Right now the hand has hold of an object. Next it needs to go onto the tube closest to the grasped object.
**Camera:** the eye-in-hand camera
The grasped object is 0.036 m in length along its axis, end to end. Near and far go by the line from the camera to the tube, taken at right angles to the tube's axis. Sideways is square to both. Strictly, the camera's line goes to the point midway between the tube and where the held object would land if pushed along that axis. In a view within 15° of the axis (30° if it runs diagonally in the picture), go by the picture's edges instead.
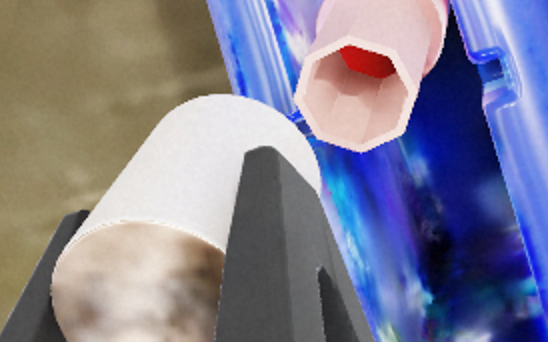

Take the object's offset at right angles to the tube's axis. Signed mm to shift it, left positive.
-11.6 mm
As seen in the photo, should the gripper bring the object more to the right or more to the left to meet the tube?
It should bring it more to the right.
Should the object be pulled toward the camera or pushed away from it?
pulled
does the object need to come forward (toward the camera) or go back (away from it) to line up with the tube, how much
forward, 6.3 mm
